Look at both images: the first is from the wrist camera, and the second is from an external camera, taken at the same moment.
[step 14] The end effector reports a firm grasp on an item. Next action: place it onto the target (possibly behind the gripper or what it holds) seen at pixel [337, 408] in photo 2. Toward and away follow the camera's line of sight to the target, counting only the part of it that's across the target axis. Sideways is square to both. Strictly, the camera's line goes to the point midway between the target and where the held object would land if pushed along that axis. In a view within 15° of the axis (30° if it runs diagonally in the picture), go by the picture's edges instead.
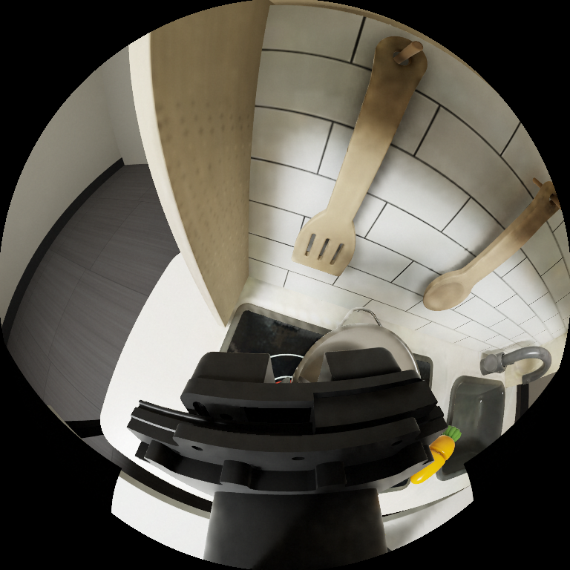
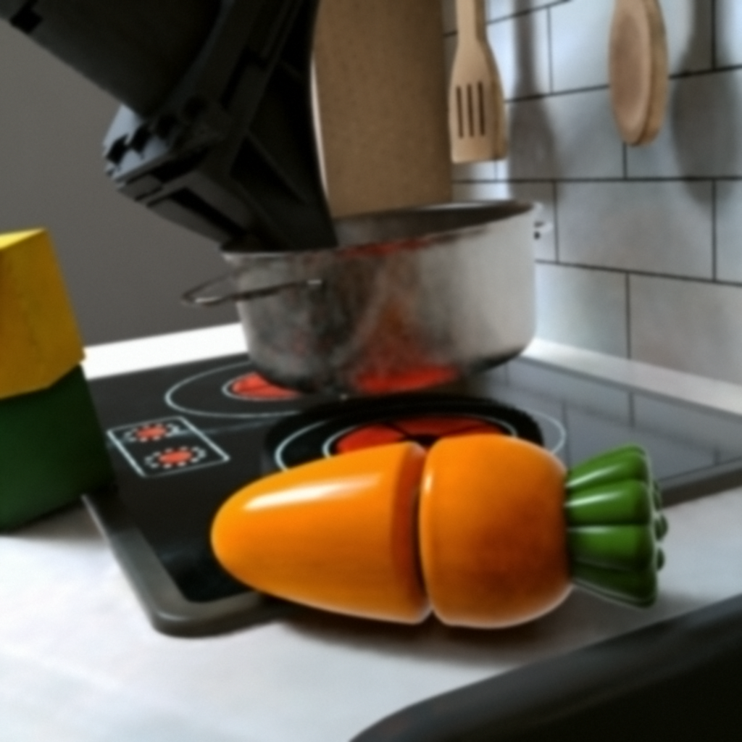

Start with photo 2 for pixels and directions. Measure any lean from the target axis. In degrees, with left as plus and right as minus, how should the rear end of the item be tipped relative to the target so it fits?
-2°

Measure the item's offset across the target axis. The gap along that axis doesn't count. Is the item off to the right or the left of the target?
It's off to the right.

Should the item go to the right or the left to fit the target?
It should go to the left.

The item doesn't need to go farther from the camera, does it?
No, it doesn't.

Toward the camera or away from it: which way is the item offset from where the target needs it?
Away
